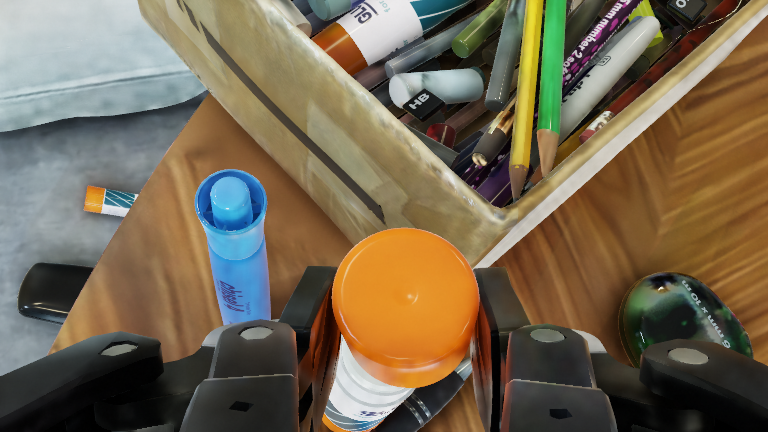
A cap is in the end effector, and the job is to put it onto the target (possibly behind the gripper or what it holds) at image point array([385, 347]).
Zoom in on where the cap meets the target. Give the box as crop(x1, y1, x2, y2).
crop(310, 182, 560, 432)
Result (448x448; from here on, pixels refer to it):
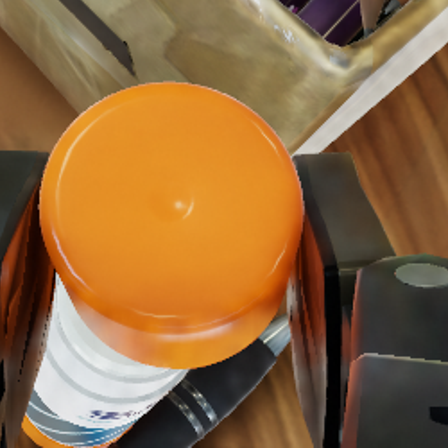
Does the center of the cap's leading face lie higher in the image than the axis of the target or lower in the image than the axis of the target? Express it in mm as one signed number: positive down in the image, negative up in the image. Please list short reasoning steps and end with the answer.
Lower end at [175, 255], target at [134, 296]
Gap along the axis ≈ 33.8 mm
Pushed straight on, it lands at [133, 311]
Its miss has a component of 15.3 px down in the image
Scale that way ≈ 6.77 px/mm
Offset = 15.3 / 6.77 = 2.3 mm
Final answer: 2.3
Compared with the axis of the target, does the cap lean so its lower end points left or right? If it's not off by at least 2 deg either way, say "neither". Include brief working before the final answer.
Lower end at [175, 255]
20 mm back along its center line: [176, 213]
If it were straight, that would be at [208, 209]
The difference has a component of 32.0 px left
At about 9.22 px/mm, that's 32.0 / 9.22 = 3.5 mm
Its top leans asin(3.5 / 20) = 10° that way, so its lower end points right
Final answer: Right
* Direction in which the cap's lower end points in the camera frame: [0.03, 0.37, 0.93]
